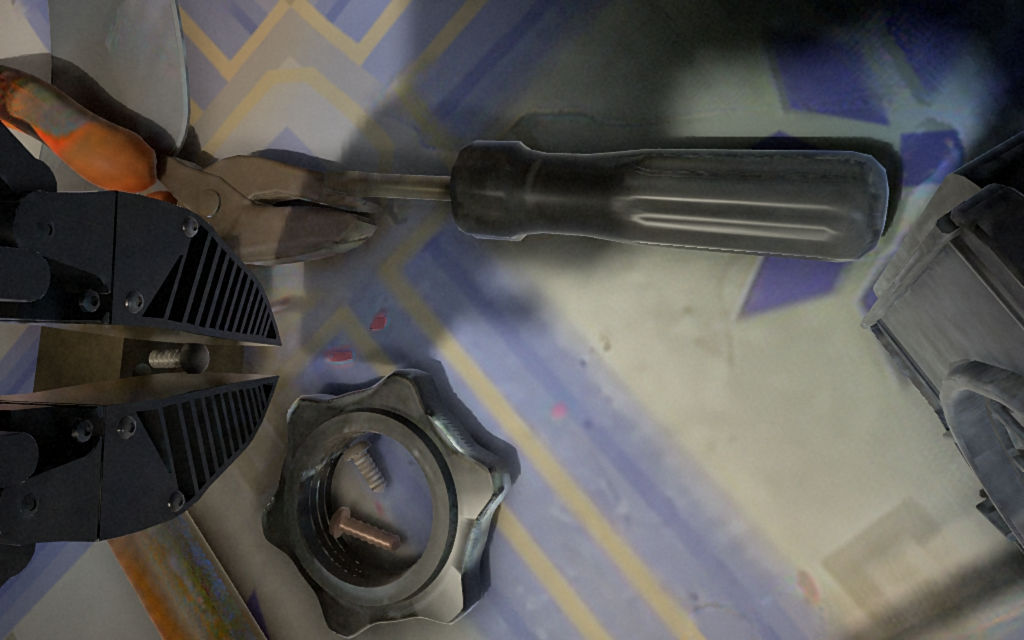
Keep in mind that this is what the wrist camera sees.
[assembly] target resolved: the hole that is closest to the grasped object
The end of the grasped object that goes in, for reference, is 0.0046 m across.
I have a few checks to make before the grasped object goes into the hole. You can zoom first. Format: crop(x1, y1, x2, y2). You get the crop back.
crop(110, 310, 210, 410)
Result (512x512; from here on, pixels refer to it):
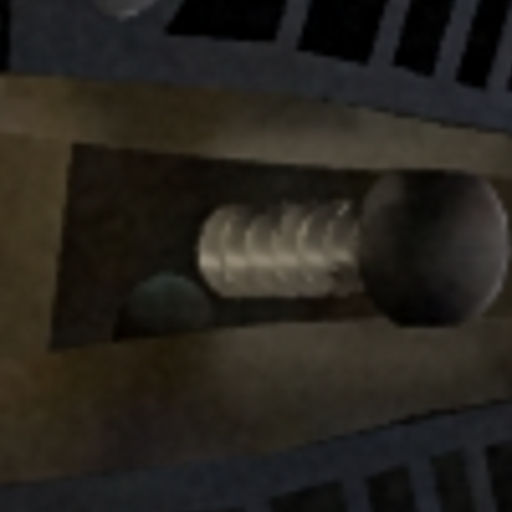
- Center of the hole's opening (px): (165, 339)
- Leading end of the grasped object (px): (205, 252)
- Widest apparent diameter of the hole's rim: 129 px
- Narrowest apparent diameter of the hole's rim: 104 px
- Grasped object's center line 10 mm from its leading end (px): (365, 247)
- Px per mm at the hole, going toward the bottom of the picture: 20.6
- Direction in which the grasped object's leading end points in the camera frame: [-0.94, 0.04, 0.35]
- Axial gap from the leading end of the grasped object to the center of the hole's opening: 2 mm
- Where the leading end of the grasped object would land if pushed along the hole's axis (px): (167, 252)
